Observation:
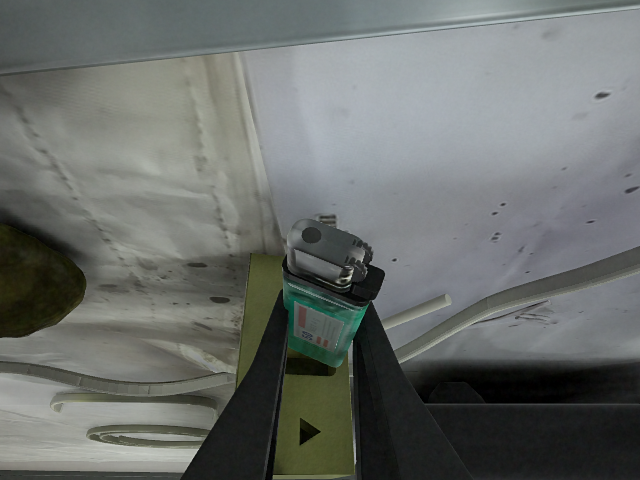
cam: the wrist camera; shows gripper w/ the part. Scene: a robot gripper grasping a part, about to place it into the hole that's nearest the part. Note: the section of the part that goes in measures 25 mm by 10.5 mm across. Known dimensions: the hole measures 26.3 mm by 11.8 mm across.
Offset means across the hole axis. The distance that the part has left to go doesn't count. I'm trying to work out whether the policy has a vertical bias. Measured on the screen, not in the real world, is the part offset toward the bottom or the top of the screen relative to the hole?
Top
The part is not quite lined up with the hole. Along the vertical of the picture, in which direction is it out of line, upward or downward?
Upward
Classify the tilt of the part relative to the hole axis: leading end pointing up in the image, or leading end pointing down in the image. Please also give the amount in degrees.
2 degrees up
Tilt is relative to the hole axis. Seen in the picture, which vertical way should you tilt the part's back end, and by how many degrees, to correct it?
Up, 2°
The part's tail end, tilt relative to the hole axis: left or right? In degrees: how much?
9 degrees left
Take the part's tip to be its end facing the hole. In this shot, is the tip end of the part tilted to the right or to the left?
It's tilted to the right.
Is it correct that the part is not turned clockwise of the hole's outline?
No
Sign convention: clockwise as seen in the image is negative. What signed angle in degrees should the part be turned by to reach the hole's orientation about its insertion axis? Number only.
23
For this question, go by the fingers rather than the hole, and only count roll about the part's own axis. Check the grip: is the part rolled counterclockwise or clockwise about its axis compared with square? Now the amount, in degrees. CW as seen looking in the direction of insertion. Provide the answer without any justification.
22 degrees clockwise
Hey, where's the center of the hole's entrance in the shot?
(307,361)
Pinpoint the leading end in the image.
(315,346)
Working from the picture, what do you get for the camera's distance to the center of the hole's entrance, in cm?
17.2 cm
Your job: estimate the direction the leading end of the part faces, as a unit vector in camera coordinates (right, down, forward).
[-0.07, 0.54, 0.84]
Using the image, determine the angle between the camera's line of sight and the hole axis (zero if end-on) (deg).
20
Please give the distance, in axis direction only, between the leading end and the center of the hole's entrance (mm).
15
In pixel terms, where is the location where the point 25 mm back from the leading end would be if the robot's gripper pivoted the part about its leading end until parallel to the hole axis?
(330,323)
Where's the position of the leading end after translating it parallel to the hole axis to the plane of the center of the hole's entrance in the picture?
(308,357)
